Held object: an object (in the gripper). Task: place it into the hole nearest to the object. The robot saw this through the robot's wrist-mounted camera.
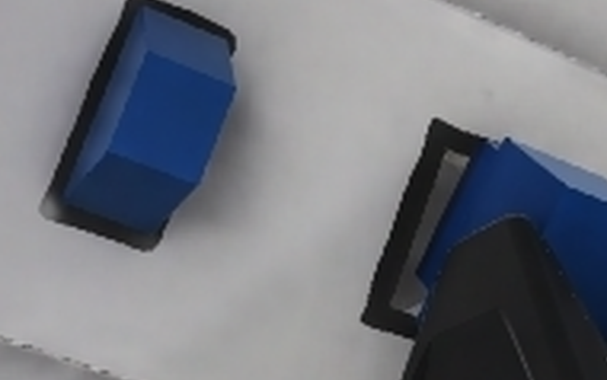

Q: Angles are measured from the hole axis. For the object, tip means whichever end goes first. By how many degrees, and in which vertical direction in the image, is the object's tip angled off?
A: 16° up

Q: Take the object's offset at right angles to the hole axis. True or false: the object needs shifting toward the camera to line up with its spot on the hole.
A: True

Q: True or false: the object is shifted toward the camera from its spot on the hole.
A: False

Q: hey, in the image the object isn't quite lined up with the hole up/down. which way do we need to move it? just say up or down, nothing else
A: down

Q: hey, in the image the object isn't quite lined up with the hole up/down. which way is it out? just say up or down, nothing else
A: up

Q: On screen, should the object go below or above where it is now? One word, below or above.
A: below
